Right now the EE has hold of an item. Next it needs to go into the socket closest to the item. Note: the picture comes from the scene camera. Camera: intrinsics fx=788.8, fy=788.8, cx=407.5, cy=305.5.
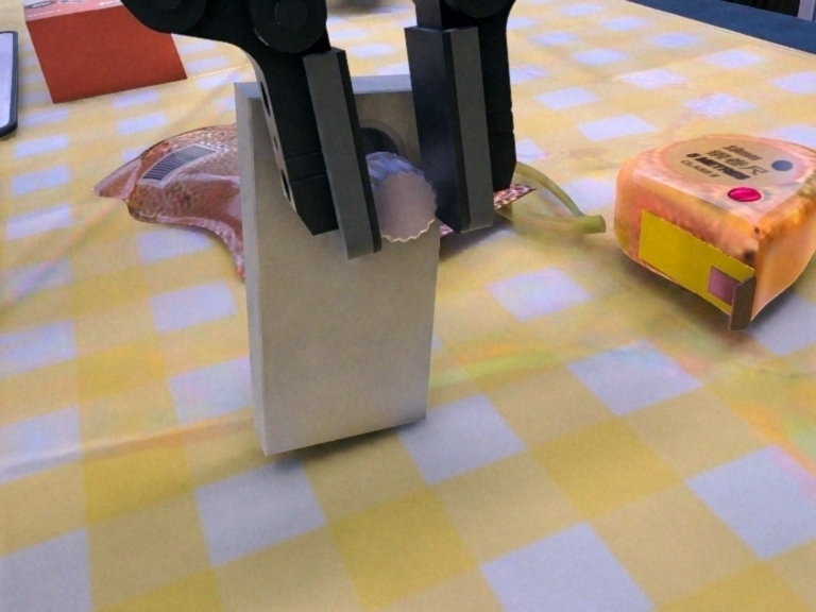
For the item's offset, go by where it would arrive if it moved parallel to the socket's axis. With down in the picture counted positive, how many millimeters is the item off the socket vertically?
3 mm
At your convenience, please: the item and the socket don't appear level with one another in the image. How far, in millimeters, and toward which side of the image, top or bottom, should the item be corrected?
Toward the top, 3 mm
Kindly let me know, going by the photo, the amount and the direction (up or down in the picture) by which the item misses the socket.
Down, 3 mm
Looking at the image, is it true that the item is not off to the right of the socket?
No
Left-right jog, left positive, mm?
1 mm
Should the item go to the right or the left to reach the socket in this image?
The left
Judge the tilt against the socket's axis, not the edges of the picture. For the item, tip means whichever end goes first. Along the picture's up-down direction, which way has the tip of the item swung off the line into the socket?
Downward
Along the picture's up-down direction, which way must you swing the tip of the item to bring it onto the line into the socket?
Upward
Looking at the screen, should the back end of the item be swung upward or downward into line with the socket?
downward
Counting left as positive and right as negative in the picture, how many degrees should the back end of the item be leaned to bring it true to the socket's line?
-6°
